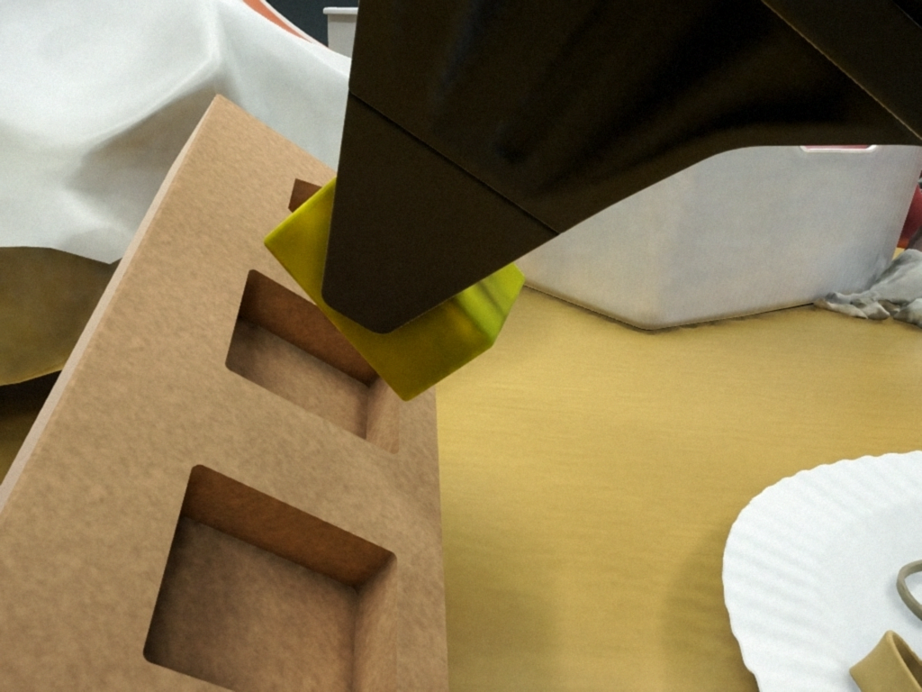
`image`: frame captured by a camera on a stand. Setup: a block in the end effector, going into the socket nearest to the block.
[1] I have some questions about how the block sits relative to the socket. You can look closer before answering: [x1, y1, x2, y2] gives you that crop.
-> [120, 110, 550, 540]
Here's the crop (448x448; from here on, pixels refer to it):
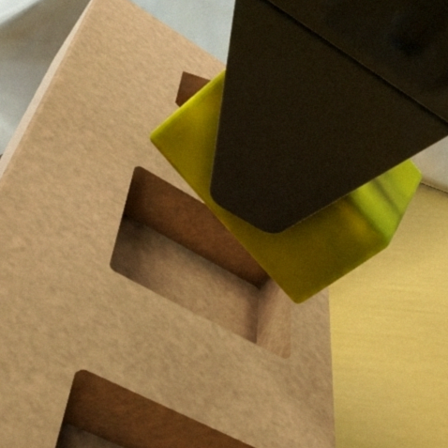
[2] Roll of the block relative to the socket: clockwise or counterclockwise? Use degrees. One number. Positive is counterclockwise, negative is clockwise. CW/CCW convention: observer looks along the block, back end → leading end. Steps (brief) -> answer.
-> Across its leading end, its midline runs from (184, 108) to (322, 266)
Matched to the socket, that would run from (172, 124) to (328, 246)
So it's rolled about 20° clockwise
=> -20
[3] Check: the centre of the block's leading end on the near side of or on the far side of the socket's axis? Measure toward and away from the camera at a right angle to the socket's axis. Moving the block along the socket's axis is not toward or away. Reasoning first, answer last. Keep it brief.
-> Leading end at (255, 189), socket at (210, 259)
Gap along the axis ≈ 18.8 mm
Pushed straight in, it lands at (189, 266)
Its miss has a component of 18.6 px to the near side
Scale that way ≈ 3.43 px/mm
Offset = 18.6 / 3.43 = 5.4 mm
=> near side
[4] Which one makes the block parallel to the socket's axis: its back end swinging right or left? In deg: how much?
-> left, 9°
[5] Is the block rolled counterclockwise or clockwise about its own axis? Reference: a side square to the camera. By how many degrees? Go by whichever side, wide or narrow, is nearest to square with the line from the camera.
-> counterclockwise, 4°
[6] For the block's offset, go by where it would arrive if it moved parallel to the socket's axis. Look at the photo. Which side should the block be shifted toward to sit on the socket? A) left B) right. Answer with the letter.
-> B
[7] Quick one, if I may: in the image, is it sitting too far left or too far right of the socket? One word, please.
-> left
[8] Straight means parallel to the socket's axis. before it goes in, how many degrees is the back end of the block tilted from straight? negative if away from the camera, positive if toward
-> +3°
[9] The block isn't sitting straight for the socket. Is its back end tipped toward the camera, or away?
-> Toward
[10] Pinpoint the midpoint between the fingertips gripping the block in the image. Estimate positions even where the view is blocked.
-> (257, 144)
